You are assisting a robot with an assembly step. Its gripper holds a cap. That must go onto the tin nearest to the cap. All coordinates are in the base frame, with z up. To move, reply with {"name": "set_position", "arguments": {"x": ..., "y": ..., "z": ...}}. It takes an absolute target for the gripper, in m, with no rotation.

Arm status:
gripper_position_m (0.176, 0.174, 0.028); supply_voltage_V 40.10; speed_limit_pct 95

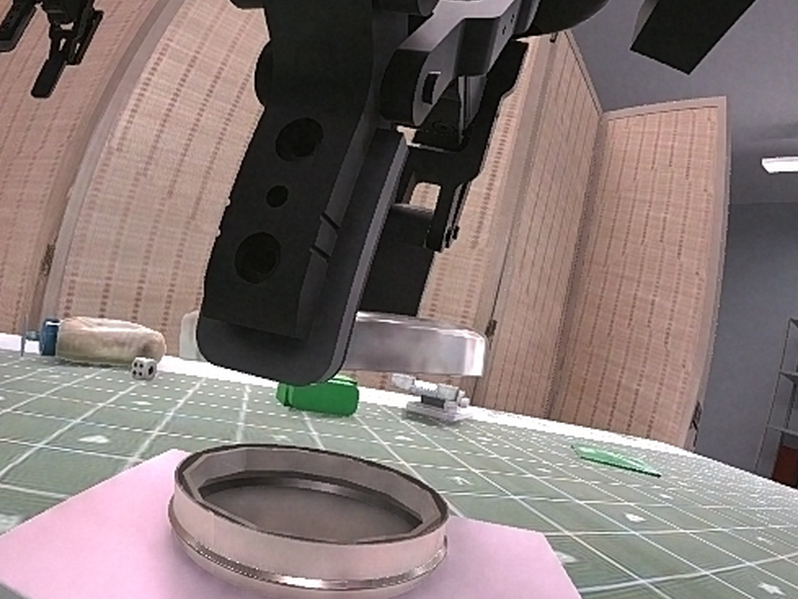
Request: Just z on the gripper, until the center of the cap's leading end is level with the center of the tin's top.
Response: {"name": "set_position", "arguments": {"x": 0.176, "y": 0.174, "z": 0.001}}
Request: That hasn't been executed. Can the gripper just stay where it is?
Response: {"name": "set_position", "arguments": {"x": 0.176, "y": 0.174, "z": 0.028}}
